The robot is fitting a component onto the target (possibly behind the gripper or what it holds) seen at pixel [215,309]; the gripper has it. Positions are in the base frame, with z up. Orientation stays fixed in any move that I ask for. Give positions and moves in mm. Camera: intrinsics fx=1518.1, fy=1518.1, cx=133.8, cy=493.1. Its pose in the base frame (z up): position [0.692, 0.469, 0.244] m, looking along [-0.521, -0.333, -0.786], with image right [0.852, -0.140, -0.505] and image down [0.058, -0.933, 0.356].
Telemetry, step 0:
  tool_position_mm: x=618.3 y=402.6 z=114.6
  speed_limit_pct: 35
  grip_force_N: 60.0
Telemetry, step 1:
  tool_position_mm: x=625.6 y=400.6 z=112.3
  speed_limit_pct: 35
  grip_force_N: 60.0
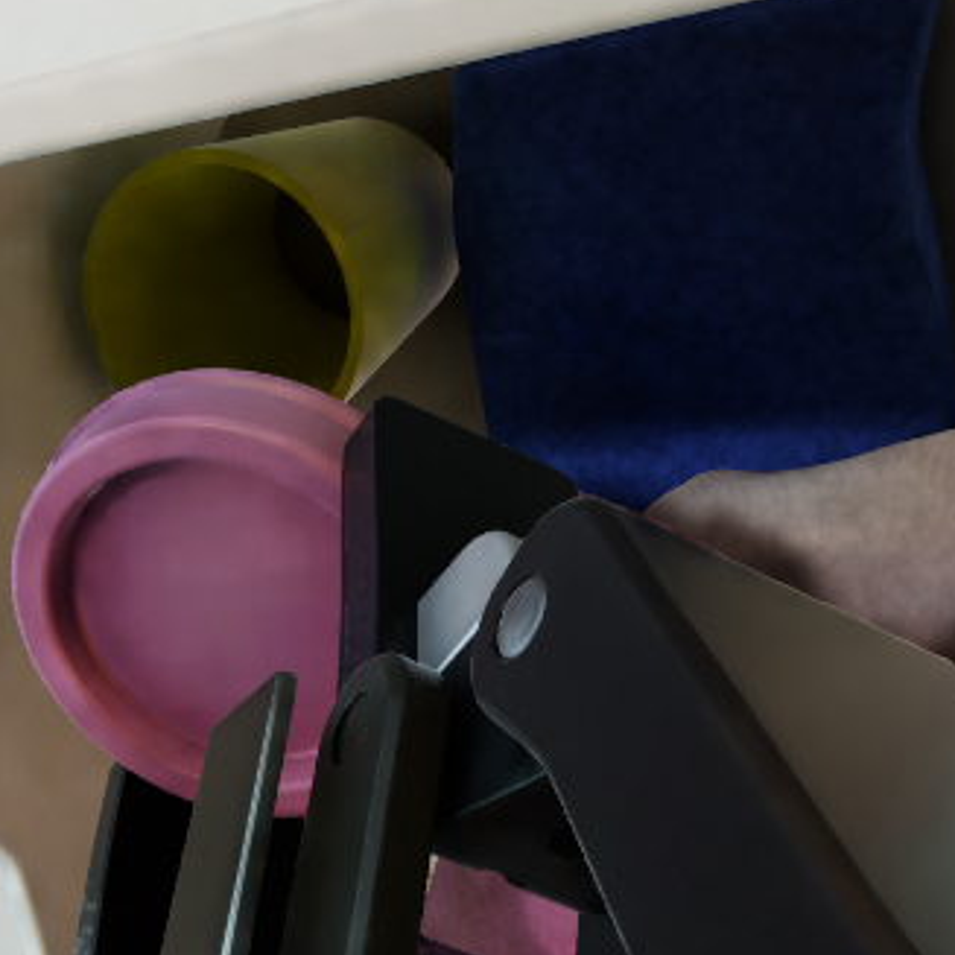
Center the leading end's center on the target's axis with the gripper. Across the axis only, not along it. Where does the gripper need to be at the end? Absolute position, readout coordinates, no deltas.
x=594.2 y=415.4 z=112.3

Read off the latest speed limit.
35%

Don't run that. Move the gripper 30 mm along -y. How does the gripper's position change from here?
x=0.0 y=-30.0 z=0.0
